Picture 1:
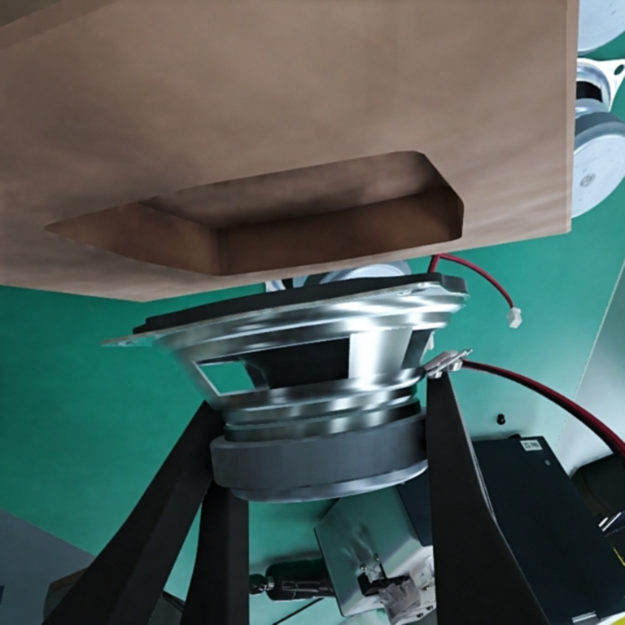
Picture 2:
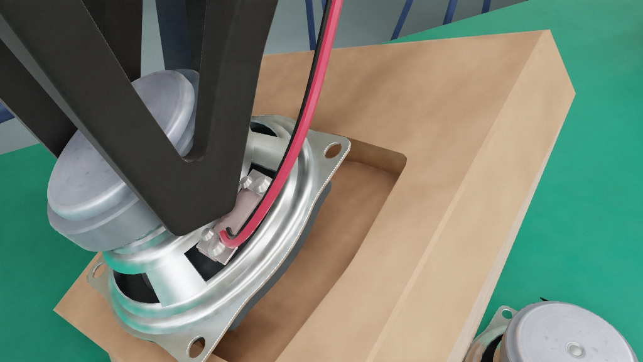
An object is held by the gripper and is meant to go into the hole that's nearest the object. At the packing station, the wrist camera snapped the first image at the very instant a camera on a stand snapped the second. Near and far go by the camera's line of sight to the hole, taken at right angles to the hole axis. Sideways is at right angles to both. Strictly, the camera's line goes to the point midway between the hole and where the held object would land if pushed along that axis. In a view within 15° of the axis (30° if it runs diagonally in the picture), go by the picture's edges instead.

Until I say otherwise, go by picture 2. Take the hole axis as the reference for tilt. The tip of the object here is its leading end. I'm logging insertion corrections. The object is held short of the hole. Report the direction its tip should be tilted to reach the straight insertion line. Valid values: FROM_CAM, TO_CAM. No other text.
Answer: TO_CAM
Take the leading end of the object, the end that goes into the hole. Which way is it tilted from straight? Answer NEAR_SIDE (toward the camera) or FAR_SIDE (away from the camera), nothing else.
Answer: FAR_SIDE
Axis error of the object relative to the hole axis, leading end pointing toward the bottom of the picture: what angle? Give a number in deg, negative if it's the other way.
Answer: -1.0
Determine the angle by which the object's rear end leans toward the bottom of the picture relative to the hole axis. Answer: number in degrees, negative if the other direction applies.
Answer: 1.0
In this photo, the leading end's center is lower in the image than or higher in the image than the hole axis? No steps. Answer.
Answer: lower
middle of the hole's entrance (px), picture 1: (284, 234)
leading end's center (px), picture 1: (306, 308)
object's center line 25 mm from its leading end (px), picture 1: (323, 426)
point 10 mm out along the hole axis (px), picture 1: (288, 283)
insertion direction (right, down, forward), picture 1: [-0.09, -0.99, 0.11]
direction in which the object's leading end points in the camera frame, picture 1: [-0.14, -0.99, 0.10]
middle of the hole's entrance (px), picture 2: (264, 229)
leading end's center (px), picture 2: (214, 222)
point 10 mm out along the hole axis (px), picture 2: (242, 208)
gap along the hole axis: 0.0145 m
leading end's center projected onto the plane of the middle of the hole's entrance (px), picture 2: (248, 252)
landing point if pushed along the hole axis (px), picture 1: (300, 241)
